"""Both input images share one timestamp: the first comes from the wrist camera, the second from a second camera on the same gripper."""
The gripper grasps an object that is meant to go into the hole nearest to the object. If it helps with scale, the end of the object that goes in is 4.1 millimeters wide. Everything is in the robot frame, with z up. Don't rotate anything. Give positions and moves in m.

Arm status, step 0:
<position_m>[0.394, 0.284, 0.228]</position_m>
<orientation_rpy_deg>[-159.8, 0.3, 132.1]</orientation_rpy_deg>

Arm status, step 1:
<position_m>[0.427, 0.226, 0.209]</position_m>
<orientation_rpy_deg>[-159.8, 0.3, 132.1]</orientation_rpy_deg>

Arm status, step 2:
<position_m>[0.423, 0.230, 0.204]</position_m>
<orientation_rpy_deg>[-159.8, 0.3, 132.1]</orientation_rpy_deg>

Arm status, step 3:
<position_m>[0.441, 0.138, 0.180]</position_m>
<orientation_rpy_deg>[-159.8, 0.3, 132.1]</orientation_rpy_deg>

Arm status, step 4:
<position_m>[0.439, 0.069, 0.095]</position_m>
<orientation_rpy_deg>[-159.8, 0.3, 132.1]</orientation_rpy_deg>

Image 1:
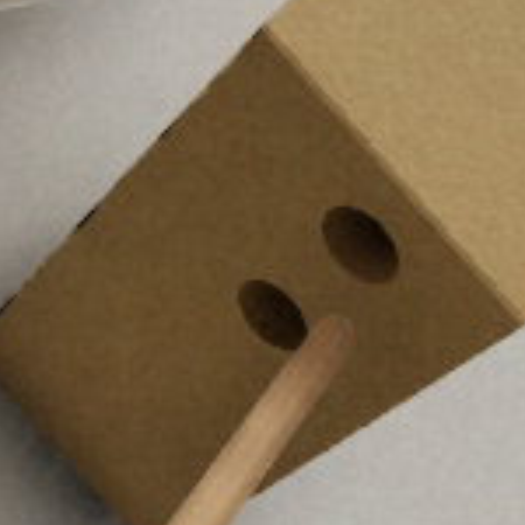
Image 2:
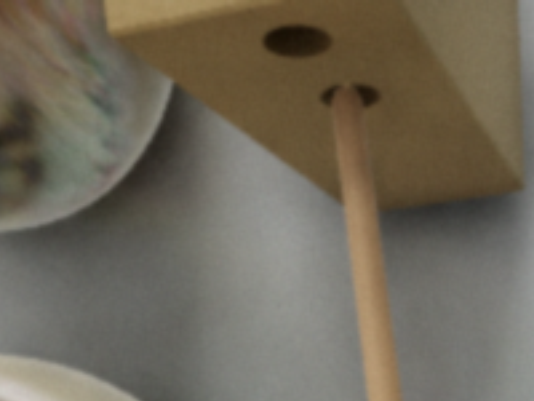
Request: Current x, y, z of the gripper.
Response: [0.439, 0.069, 0.095]

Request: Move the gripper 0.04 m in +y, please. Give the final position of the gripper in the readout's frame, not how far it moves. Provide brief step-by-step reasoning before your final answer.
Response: Now at [0.439, 0.069, 0.095]
Move by [0.000, 0.040, 0.000]
x: 0.439 + 0.000 = 0.439
y: 0.069 + 0.040 = 0.109
z: 0.095 + 0.000 = 0.095
=> [0.439, 0.109, 0.095]

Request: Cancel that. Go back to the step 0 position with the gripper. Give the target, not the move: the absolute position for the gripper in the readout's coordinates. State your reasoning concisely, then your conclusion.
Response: Now at [0.439, 0.069, 0.095]
Move by [-0.045, 0.215, 0.133]
x: 0.439 - 0.045 = 0.394
y: 0.069 + 0.215 = 0.284
z: 0.095 + 0.133 = 0.228
=> [0.394, 0.284, 0.228]
